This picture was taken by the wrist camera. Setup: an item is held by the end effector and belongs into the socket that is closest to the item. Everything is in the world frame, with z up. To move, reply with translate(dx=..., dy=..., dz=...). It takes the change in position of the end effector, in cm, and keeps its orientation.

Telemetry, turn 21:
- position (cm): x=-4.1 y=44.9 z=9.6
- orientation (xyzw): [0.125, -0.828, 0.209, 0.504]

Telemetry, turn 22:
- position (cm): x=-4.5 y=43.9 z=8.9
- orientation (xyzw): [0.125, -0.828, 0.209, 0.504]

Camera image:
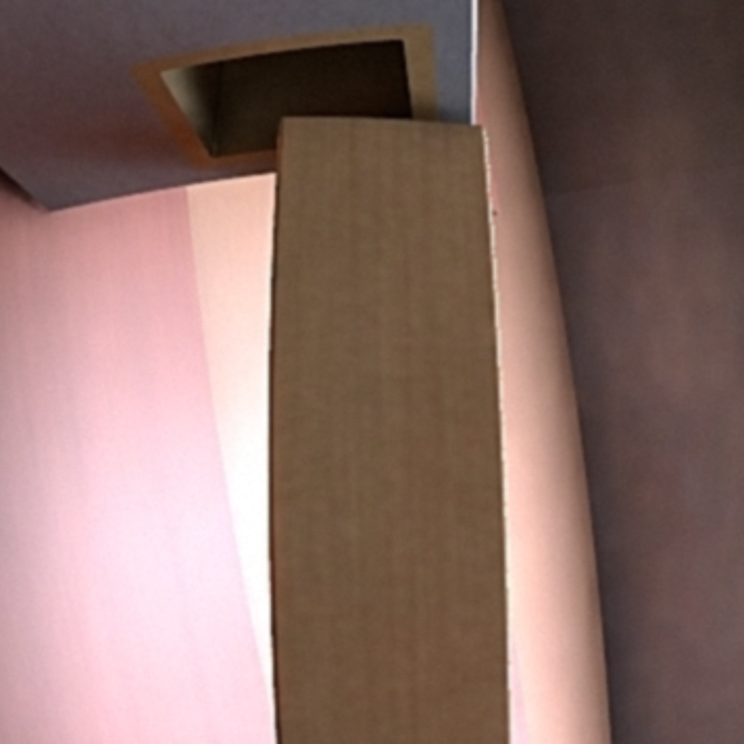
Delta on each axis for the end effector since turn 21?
x=-0.4 y=-1.0 z=-0.7
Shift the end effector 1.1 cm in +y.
translate(dx=0.0, dy=1.1, dz=0.0)
